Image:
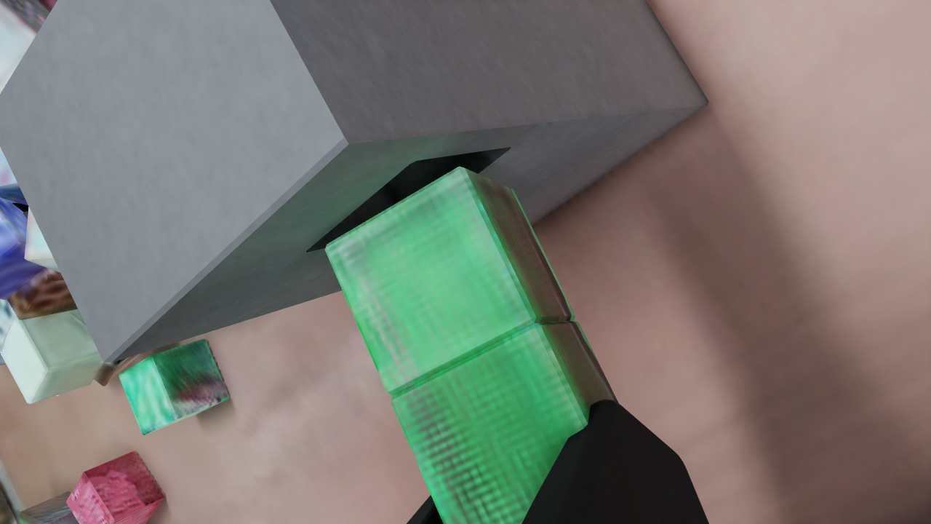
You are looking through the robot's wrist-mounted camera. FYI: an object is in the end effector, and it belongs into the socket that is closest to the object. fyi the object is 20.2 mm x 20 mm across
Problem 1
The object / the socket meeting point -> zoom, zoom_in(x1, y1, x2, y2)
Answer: zoom_in(210, 64, 670, 524)
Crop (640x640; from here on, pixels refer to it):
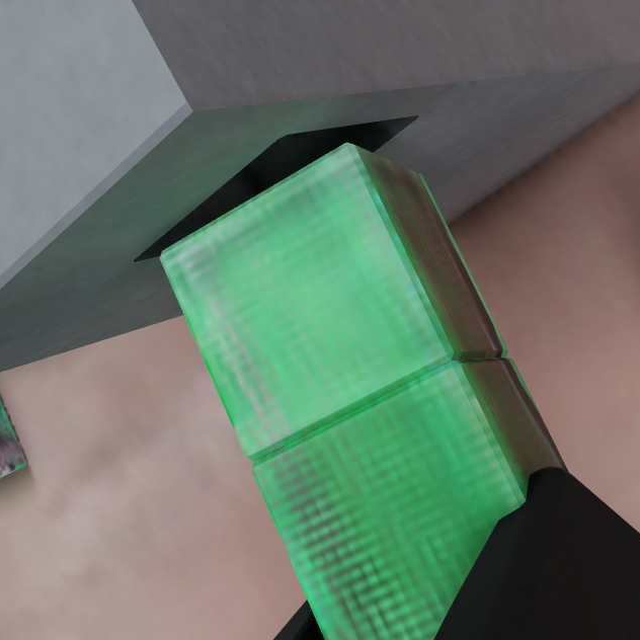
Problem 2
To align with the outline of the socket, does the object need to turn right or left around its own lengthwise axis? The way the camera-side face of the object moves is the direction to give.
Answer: Left
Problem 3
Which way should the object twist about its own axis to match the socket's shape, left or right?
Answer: Left
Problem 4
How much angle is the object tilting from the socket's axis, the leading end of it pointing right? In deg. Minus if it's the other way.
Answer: 4
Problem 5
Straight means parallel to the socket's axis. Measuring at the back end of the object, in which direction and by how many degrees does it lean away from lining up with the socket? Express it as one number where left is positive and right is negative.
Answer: +4°
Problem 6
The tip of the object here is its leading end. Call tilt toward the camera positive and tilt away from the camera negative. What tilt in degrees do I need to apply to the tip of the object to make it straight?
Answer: +4°
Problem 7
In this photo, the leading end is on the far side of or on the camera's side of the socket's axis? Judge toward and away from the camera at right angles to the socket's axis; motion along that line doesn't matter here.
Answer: Camera's side
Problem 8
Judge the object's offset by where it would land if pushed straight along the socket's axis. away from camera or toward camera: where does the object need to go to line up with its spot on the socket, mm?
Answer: away from camera, 0.9 mm
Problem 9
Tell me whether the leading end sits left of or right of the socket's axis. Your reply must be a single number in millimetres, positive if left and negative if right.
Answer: -0.4
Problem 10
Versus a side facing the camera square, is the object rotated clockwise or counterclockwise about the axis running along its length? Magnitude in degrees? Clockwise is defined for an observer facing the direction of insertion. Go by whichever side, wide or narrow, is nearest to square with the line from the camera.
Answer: Counterclockwise, 18°
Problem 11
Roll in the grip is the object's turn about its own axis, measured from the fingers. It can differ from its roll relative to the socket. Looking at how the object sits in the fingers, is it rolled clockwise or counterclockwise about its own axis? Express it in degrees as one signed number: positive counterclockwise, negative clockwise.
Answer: -18
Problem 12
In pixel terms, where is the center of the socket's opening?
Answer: (279, 187)
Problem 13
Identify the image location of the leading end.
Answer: (296, 209)
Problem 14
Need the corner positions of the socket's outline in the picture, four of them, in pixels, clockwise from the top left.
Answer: (129, 263), (282, 135), (422, 114), (276, 227)
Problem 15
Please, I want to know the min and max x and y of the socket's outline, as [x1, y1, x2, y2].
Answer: [129, 114, 422, 263]
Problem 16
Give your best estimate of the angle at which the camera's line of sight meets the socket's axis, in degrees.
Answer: 77°
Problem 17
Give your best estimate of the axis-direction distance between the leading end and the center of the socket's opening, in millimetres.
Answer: 2.8 mm
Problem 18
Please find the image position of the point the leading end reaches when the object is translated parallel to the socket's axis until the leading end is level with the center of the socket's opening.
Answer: (281, 183)
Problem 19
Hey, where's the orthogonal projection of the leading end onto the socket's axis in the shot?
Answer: (293, 213)
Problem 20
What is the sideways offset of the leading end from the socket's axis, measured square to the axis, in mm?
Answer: 0.9 mm
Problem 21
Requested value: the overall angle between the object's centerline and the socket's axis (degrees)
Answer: 5°
